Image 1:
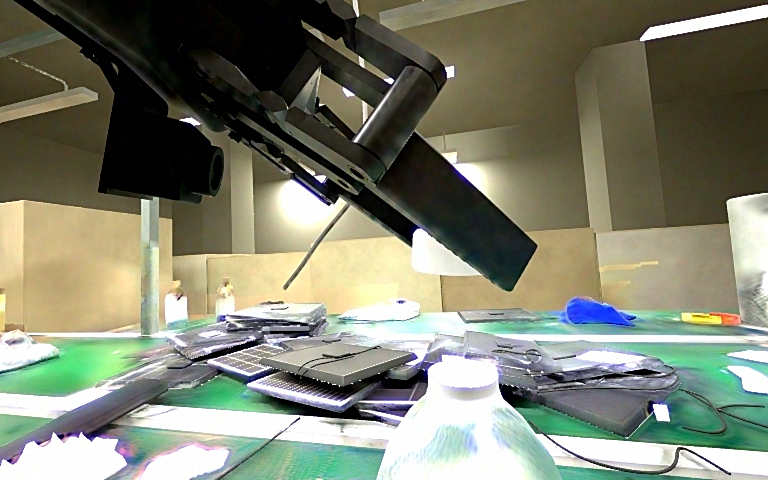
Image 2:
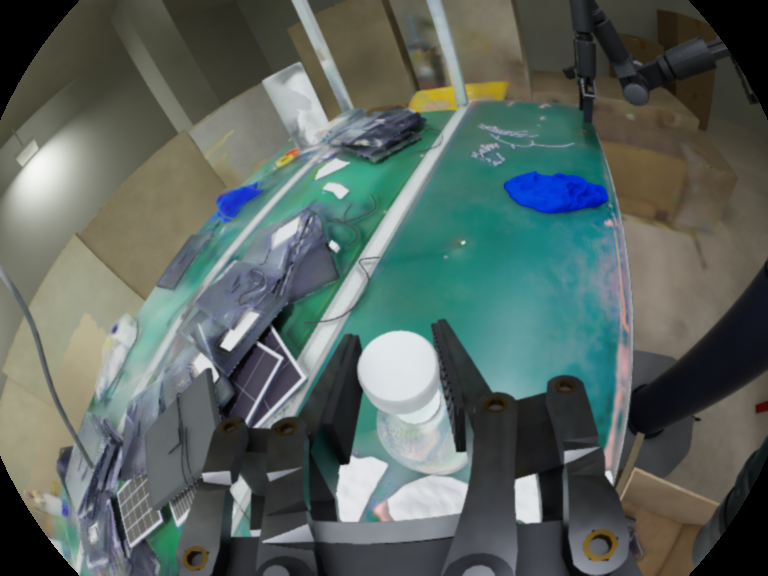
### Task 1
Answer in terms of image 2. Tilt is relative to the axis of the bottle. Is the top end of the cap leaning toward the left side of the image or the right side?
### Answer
Right side
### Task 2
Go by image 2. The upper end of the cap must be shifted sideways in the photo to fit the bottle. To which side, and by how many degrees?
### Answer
Left, 8°
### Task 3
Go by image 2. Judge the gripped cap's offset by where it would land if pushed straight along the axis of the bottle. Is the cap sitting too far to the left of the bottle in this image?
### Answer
No
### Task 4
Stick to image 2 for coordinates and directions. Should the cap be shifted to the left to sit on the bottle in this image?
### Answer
Yes
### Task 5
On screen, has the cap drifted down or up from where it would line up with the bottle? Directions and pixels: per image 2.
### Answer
Down
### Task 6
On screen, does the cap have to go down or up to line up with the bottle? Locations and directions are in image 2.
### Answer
Up
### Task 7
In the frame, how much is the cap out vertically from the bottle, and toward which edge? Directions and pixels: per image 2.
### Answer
2 mm, toward the bottom edge
